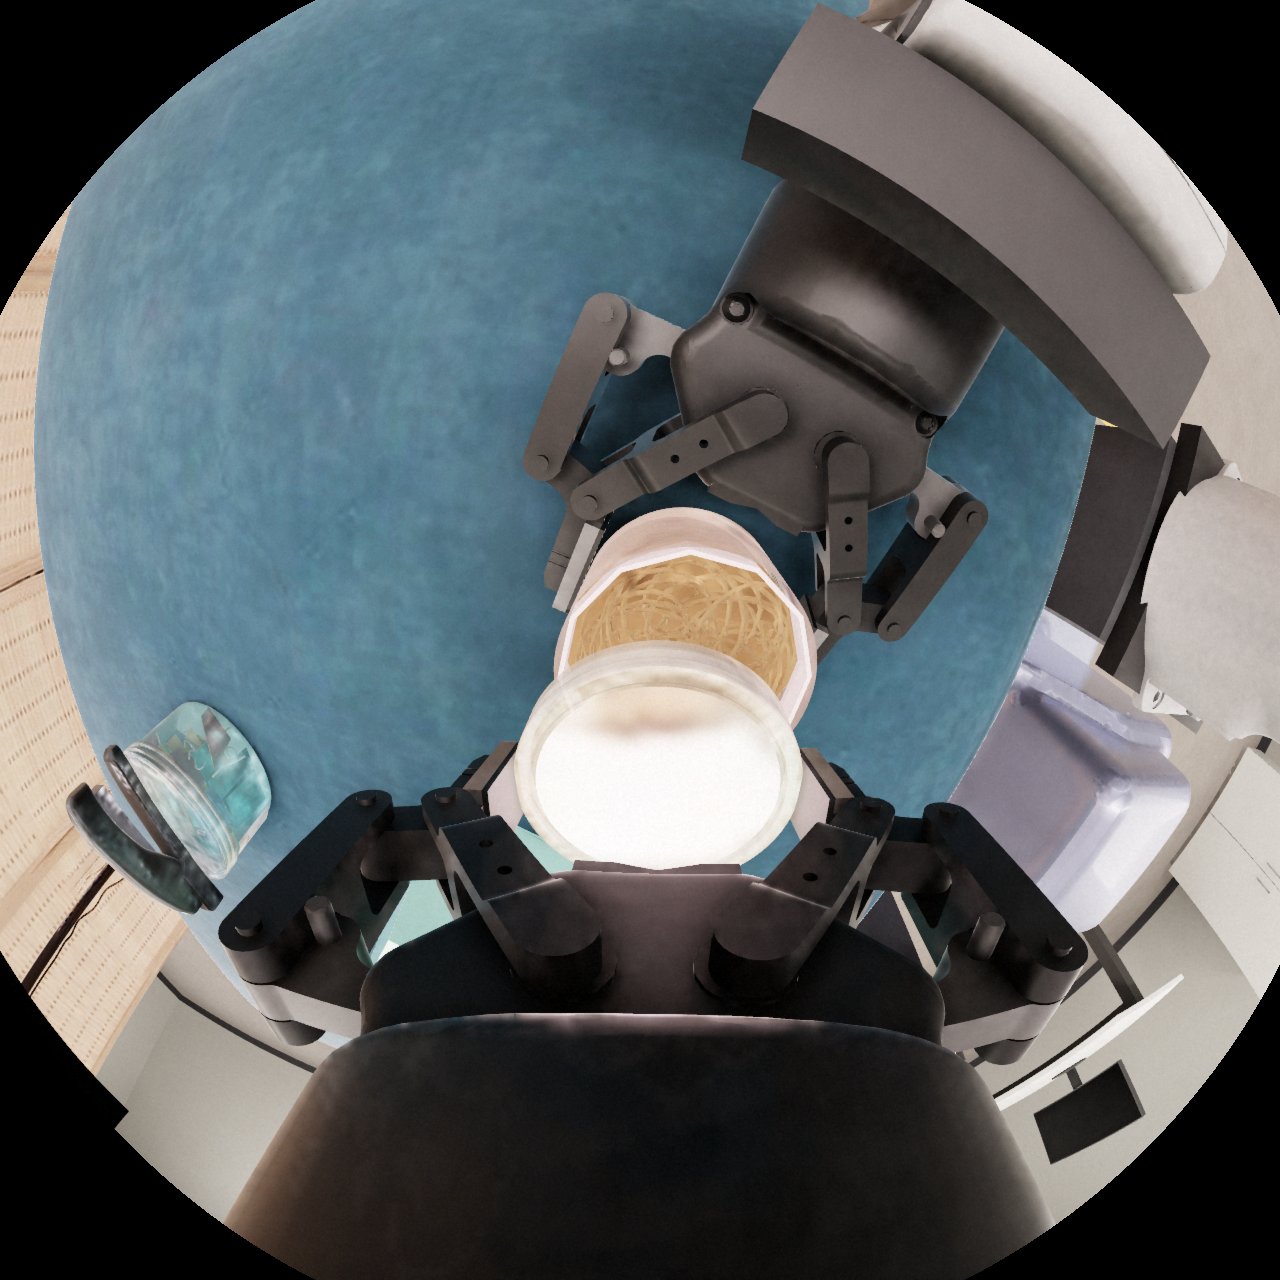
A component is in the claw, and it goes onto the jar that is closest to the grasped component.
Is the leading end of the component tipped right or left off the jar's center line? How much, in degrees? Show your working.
Leading end at (658, 764)
10 mm back along its center line: (657, 785)
If it were straight, that would be at (658, 785)
The difference has a component of 1.0 px left
At about 3.44 px/mm, that's 1.0 / 3.44 = 0.3 mm
Its rear end leans asin(0.3 / 10) = 2° that way, so its leading end points right
Final answer: 2° right
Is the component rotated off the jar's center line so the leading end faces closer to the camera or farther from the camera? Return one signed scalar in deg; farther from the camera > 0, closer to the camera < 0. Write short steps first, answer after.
Leading end at (658, 764)
10 mm back along its center line: (657, 785)
If it were straight, that would be at (658, 785)
The difference has a component of 0.0 px closer to the camera
At about 2.59 px/mm, that's 0.0 / 2.59 = 0.0 mm
Its rear end leans asin(0.0 / 10) = 0° that way
Final answer: 0
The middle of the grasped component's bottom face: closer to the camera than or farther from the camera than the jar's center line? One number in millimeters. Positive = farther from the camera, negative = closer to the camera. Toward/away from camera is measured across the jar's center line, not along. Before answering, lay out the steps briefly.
Leading end at (658, 764), jar at (683, 677)
Gap along the axis ≈ 6.2 mm
Pushed straight on, it lands at (657, 752)
Its miss has a component of 72.4 px farther from the camera
Scale that way ≈ 2.77 px/mm
Offset = 72.4 / 2.77 = 26.1 mm
Final answer: +26.1
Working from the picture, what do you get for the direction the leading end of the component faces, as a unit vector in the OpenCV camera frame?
[0.04, -0.40, 0.92]
